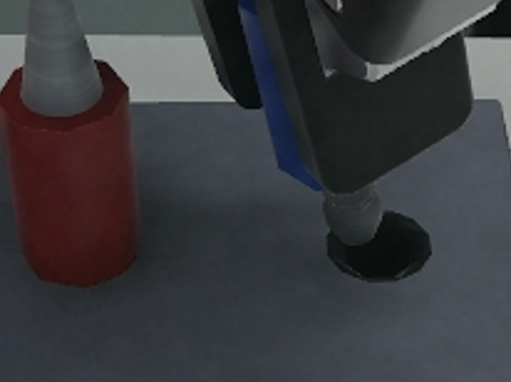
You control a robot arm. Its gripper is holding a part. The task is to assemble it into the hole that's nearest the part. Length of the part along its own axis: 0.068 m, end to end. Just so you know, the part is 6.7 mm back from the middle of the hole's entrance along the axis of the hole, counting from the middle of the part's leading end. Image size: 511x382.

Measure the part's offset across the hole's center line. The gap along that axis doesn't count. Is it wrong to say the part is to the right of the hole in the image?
Yes

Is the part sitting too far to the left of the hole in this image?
Yes

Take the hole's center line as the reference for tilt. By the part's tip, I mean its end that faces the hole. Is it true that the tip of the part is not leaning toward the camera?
Yes

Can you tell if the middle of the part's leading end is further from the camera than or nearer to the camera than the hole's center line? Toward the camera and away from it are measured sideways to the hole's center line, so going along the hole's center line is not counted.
nearer

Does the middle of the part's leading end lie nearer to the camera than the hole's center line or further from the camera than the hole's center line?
nearer

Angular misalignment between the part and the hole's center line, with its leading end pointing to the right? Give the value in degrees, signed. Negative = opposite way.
9

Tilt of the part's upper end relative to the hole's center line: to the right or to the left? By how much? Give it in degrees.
9° left
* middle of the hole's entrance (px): [378, 245]
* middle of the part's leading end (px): [357, 233]
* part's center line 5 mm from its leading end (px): [352, 209]
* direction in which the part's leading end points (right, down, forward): [0.15, 0.65, 0.74]
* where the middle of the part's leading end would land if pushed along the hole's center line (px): [356, 267]
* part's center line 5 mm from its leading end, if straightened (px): [358, 206]
